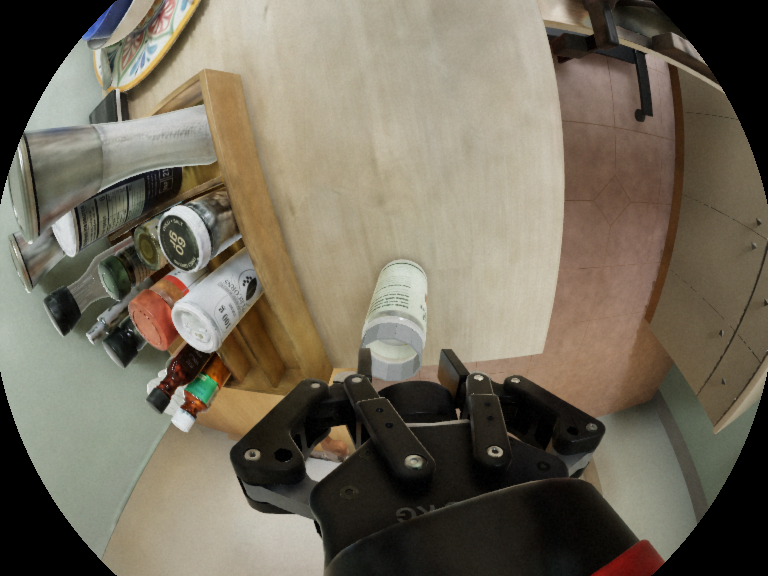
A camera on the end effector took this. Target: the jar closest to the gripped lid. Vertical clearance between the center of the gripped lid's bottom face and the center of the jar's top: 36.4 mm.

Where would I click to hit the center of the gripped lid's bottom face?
(409, 407)
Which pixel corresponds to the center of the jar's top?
(390, 361)
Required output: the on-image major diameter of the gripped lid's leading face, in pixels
87
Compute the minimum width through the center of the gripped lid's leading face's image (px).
47
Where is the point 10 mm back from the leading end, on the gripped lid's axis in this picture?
(411, 422)
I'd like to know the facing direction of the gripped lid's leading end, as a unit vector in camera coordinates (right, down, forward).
[-0.05, -0.51, 0.86]
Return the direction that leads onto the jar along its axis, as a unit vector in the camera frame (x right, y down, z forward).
[0.13, -0.52, 0.84]
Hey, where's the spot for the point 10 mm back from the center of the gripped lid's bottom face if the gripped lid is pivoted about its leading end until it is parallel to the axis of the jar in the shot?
(408, 422)
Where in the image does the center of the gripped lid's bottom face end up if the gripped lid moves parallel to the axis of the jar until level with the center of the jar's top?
(413, 361)
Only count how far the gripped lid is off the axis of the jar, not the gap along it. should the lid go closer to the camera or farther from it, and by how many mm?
farther from the camera, 2 mm
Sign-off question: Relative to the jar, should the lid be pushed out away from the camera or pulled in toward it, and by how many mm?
Out away from the camera, 2 mm
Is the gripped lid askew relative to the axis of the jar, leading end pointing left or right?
left
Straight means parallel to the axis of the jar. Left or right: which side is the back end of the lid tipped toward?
Right
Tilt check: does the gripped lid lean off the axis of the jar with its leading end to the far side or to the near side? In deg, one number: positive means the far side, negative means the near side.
1
